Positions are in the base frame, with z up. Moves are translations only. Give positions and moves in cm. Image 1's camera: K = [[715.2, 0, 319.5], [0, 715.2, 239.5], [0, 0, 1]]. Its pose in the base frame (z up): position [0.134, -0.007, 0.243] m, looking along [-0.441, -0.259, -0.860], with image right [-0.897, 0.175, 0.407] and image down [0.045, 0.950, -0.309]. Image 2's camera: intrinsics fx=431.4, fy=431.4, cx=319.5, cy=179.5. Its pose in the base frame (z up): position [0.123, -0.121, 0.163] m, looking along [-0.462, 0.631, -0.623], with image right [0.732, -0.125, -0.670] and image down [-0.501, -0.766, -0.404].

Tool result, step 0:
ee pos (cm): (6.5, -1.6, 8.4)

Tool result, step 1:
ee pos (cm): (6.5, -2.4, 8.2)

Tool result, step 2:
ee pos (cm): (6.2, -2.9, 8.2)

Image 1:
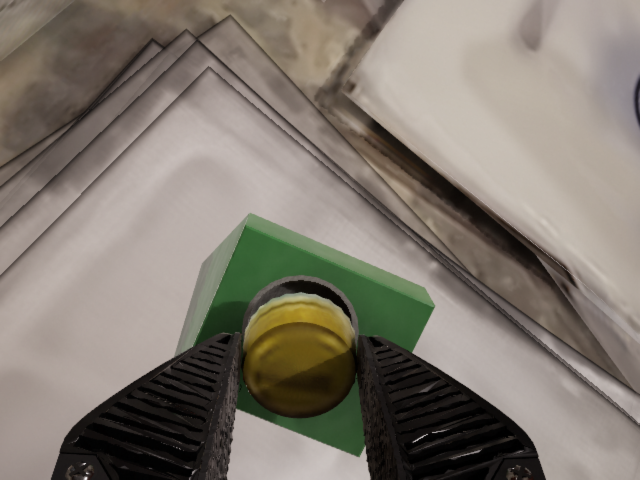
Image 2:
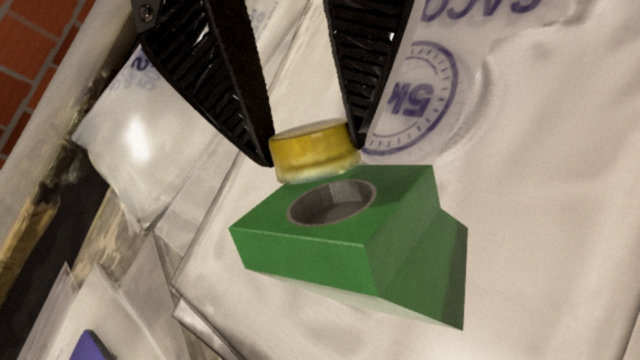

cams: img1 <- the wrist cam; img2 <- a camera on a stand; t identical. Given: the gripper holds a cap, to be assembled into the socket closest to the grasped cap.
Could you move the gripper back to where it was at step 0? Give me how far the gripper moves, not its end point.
(0.3, 1.3, 0.2)
